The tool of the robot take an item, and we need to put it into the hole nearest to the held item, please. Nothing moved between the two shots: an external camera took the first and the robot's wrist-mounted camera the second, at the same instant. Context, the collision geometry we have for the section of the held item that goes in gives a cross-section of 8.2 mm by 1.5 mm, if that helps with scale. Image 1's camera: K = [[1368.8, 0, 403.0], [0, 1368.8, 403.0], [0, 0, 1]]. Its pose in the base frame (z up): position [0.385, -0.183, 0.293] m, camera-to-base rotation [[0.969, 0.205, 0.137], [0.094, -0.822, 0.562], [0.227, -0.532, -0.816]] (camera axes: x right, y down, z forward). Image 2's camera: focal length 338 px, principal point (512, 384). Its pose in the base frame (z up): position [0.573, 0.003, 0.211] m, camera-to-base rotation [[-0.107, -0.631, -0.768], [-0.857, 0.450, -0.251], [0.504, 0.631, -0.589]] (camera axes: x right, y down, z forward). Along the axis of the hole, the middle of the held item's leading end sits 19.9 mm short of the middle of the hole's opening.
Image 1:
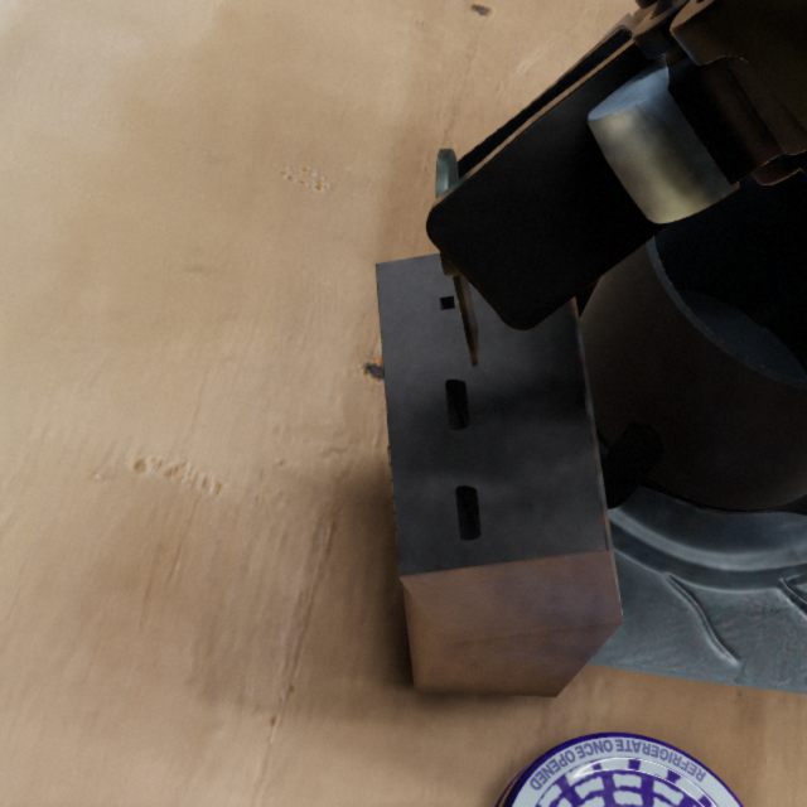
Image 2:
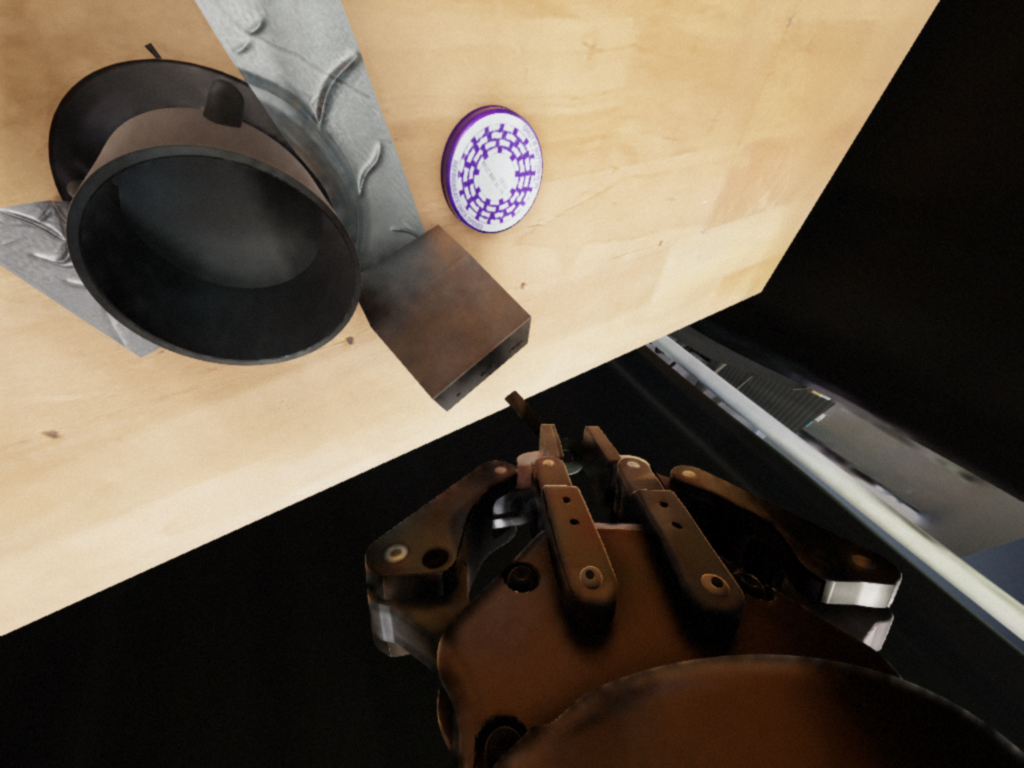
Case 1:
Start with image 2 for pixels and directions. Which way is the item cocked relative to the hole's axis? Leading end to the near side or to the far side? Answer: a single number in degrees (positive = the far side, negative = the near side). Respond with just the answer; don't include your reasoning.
+4
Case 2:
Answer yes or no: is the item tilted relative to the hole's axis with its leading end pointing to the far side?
yes
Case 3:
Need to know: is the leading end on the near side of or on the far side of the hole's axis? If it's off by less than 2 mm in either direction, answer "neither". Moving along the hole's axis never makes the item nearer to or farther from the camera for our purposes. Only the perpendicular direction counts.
near side
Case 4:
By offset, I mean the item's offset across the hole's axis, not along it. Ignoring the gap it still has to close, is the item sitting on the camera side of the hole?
Yes
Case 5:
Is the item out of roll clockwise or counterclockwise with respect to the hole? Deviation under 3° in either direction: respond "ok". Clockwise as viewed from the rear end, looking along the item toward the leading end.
clockwise
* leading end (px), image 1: (475, 348)
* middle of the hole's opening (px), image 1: (457, 404)
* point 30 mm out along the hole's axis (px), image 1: (428, 334)
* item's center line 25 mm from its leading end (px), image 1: (462, 279)
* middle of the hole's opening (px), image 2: (487, 369)
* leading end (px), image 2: (509, 394)
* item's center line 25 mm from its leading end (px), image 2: (540, 427)
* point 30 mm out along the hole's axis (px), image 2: (522, 408)
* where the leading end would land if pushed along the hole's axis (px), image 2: (485, 367)
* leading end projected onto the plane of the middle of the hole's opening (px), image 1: (491, 393)
